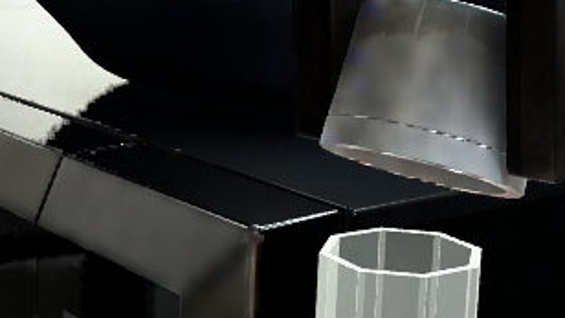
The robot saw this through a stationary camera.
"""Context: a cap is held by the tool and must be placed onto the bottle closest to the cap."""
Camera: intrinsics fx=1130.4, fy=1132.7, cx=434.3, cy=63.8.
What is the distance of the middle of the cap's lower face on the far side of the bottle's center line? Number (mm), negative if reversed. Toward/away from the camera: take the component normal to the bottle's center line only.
-2
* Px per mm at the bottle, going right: 6.7
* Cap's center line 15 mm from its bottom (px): (445, 74)
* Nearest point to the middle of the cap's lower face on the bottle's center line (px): (407, 167)
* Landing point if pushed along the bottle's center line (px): (415, 256)
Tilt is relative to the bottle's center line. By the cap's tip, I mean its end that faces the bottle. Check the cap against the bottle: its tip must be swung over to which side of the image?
Right
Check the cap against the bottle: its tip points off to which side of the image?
Left
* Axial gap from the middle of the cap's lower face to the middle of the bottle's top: 13 mm
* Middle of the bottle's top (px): (402, 251)
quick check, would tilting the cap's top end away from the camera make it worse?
yes
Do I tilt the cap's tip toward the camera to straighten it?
No.
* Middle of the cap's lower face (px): (420, 172)
